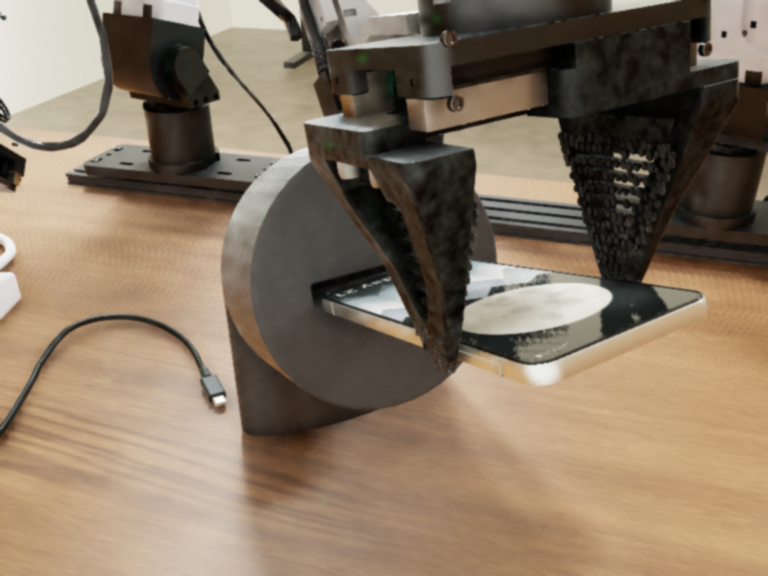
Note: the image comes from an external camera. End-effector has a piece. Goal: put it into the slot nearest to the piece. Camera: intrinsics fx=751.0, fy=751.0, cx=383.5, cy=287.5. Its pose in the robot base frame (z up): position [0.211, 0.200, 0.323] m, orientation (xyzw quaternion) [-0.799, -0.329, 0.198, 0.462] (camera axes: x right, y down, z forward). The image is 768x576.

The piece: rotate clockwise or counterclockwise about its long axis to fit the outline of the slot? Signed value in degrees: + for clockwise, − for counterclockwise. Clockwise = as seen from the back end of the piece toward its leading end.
+2
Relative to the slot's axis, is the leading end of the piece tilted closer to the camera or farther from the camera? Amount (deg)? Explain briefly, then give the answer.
Leading end at (384, 281)
50 mm back along its center line: (435, 293)
If it were straight, that would be at (434, 295)
The difference has a component of 0.2 px farther from the camera
At about 1.99 px/mm, that's 0.2 / 1.99 = 0.1 mm
Its back end leans asin(0.1 / 50) = 0° that way
Final answer: 0 degrees
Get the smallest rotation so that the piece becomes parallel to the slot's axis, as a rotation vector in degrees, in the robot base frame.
[0, 1, -1]
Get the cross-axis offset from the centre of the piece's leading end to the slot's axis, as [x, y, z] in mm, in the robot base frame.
[-0.3, 1.1, 1.9]
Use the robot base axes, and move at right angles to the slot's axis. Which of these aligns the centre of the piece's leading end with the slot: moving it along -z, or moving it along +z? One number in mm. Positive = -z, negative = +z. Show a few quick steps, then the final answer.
Move down in the image ≈ -2.2 mm, along [0.14, -0.52, -0.84]
Move farther from the camera ≈ 0.0 mm, along [0.40, 0.80, -0.44]
z: -2.2 × -0.84 + 0.0 × -0.44 = 1.8 mm
Final answer: -1.8
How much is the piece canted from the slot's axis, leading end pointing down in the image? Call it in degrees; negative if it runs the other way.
+1
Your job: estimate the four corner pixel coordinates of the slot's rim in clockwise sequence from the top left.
(309, 284), (448, 247), (451, 270), (314, 308)
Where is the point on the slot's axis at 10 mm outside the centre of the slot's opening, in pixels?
(393, 279)
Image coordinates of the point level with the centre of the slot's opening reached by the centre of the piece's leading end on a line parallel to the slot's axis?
(382, 281)
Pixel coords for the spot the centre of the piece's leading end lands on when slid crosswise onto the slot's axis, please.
(385, 277)
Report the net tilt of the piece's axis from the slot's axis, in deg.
1
